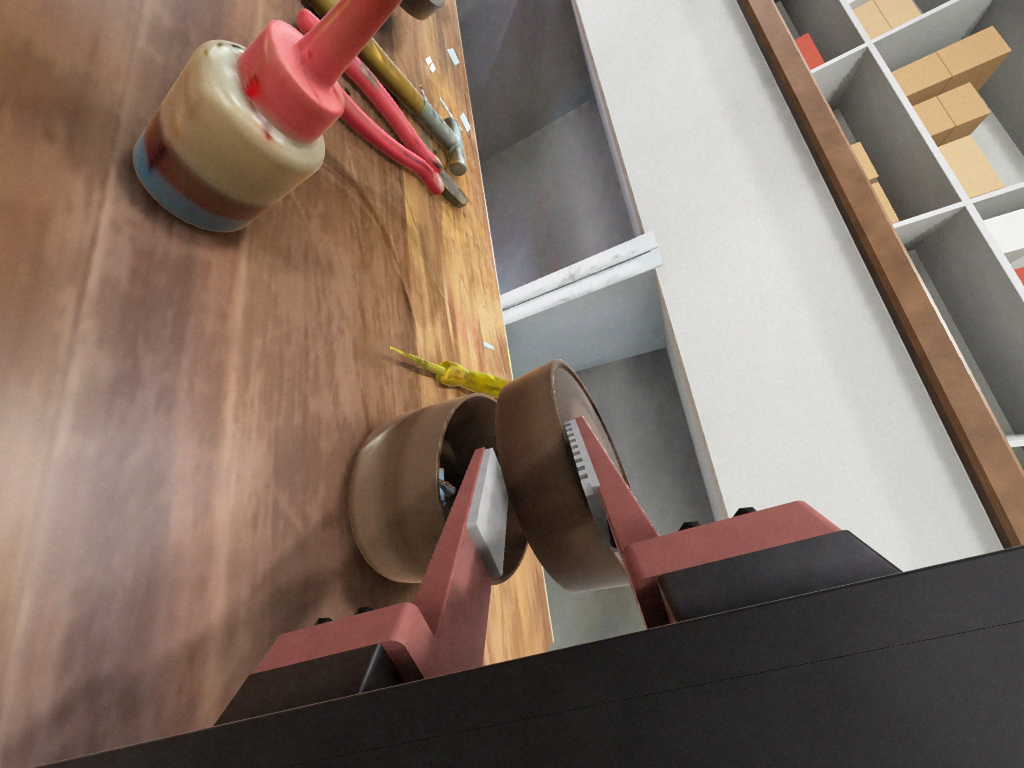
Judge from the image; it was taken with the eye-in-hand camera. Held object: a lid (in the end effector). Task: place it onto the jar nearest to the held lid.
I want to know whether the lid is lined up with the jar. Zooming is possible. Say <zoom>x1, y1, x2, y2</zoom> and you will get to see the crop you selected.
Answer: <zoom>290, 330, 660, 700</zoom>
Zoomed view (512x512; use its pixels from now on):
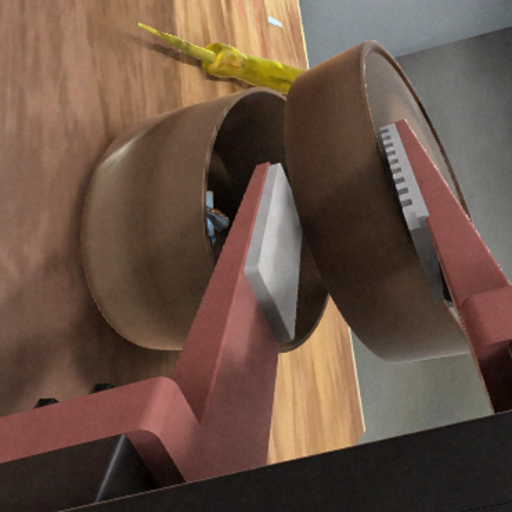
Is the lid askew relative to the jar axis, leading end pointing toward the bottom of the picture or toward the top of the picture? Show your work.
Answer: Leading end at (361, 199)
10 mm back along its center line: (387, 190)
If it were straight, that would be at (389, 195)
The difference has a component of 5.1 px toward the top of the picture
At about 3.07 px/mm, that's 5.1 / 3.07 = 1.7 mm
Its tail end leans asin(1.7 / 10) = 10° that way, so its leading end points toward the bottom of the picture
So: Down
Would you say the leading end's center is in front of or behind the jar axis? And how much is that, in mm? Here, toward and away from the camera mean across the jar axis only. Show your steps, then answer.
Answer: Leading end at (361, 199), jar at (284, 207)
Gap along the axis ≈ 34.3 mm
Pushed straight on, it lands at (276, 211)
Its miss has a component of 8.0 px toward the viewer
Scale that way ≈ 1.32 px/mm
Offset = 8.0 / 1.32 = 6.1 mm
So: 6.1 mm in front
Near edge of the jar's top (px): (203, 219)
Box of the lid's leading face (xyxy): [283, 72, 421, 362]
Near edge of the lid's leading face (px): (295, 209)
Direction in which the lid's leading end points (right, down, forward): [-0.85, 0.40, 0.35]
